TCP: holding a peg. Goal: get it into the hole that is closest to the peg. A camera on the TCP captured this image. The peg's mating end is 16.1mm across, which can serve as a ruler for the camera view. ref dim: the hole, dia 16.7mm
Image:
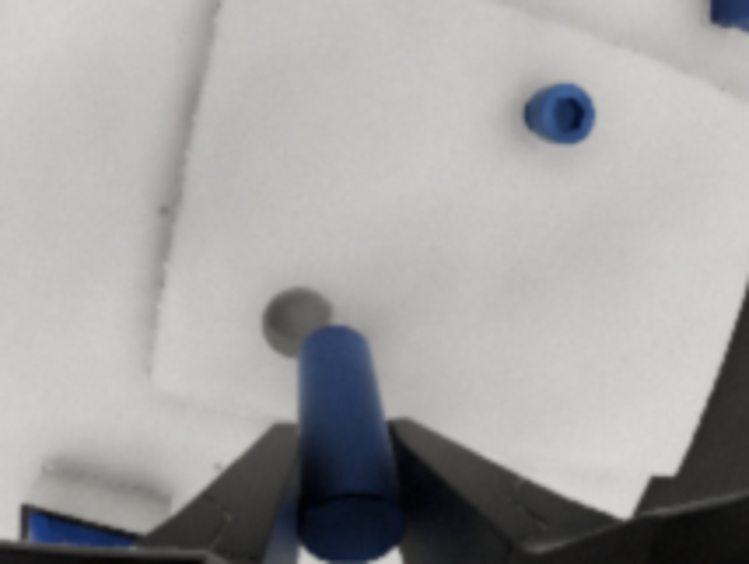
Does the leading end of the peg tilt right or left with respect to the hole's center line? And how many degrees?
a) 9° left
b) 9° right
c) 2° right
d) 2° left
c
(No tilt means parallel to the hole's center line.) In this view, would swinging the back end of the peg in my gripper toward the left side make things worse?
Yes
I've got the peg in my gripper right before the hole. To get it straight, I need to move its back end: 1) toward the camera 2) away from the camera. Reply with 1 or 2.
1
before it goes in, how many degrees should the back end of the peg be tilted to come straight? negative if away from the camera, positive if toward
+11°
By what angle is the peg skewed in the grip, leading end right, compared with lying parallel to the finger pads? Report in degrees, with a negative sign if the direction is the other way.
2
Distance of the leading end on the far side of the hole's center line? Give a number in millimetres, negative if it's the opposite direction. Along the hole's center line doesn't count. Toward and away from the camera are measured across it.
4.7
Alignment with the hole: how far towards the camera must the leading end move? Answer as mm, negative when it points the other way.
4.7
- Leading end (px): (334, 357)
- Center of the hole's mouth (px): (299, 324)
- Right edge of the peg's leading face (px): (372, 352)
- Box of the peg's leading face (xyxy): [296, 324, 372, 389]
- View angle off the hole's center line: 17°
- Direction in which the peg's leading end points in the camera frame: [0.03, -0.42, 0.91]
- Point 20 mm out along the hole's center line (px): (301, 354)
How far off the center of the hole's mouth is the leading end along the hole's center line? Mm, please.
Unclear at this size: probably 8 to 23 mm. A closer look would settle it.
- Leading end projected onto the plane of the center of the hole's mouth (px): (330, 339)
